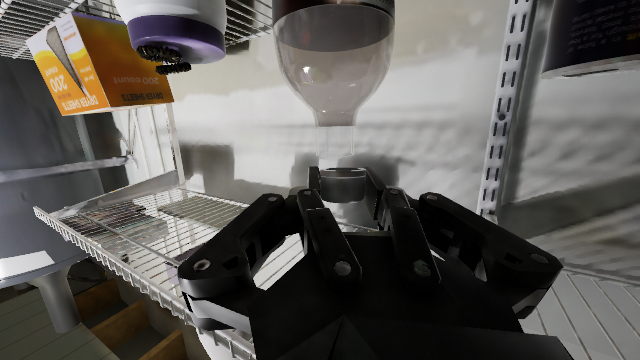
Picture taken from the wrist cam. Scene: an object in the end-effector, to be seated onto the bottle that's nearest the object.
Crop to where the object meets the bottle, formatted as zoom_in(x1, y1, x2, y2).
zoom_in(300, 120, 400, 220)
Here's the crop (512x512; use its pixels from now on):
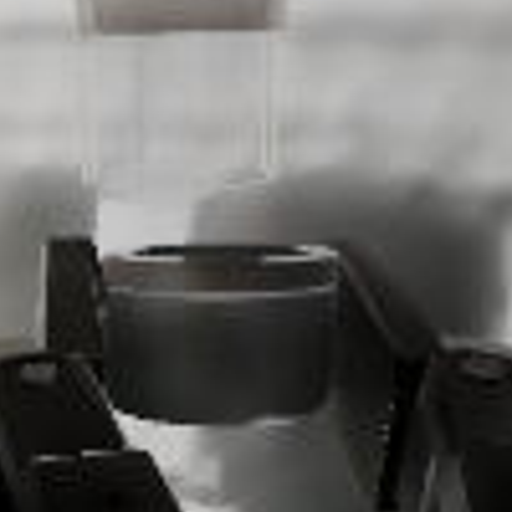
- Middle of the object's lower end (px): [219, 251]
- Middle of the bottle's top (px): [179, 176]
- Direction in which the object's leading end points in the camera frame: [-0.01, -0.99, -0.12]
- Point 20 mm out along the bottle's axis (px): [180, 324]
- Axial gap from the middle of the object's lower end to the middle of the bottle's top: 9.9 mm
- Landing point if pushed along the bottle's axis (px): [219, 176]

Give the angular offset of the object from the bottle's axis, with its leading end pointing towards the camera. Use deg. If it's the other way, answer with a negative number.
-7

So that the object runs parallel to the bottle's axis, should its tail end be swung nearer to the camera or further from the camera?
Further

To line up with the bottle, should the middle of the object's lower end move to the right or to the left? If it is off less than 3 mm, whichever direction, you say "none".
Left

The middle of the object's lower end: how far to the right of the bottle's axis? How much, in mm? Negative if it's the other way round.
5.2

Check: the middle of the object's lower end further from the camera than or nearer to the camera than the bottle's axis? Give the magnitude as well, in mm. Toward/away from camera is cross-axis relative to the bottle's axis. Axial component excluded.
Can't tell exactly from this view: somewhere between 6.0 mm nearer and 13.0 mm further. A closer look or another angle would help.
